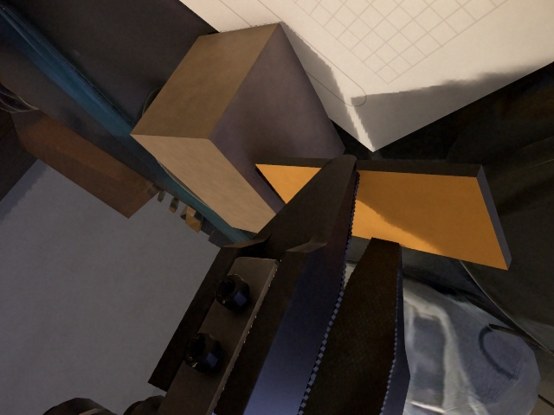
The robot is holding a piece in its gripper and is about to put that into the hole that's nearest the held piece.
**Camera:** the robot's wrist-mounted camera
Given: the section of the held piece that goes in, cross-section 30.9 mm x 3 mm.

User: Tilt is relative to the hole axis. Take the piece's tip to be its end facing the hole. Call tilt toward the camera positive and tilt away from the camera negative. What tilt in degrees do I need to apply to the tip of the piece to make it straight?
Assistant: +8°
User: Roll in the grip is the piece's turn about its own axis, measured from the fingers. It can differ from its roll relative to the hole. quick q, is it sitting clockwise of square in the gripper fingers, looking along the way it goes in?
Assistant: no
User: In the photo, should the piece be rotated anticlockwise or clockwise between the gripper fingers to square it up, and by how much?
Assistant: It should be rotated 2° clockwise between the fingers.
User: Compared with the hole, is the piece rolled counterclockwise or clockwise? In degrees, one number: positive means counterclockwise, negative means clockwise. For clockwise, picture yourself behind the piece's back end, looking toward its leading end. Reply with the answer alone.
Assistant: -4
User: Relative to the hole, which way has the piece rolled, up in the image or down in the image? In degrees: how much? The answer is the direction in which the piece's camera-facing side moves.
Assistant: Up, 4°
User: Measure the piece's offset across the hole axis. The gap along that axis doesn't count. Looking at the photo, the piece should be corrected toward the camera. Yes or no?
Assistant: No
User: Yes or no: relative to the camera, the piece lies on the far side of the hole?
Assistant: No
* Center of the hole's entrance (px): (281, 193)
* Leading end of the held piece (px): (281, 192)
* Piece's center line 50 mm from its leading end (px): (439, 216)
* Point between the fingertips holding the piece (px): (369, 197)
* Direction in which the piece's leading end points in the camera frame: [-0.69, -0.13, 0.71]
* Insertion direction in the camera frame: [-0.79, -0.15, 0.60]
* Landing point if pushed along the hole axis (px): (271, 190)
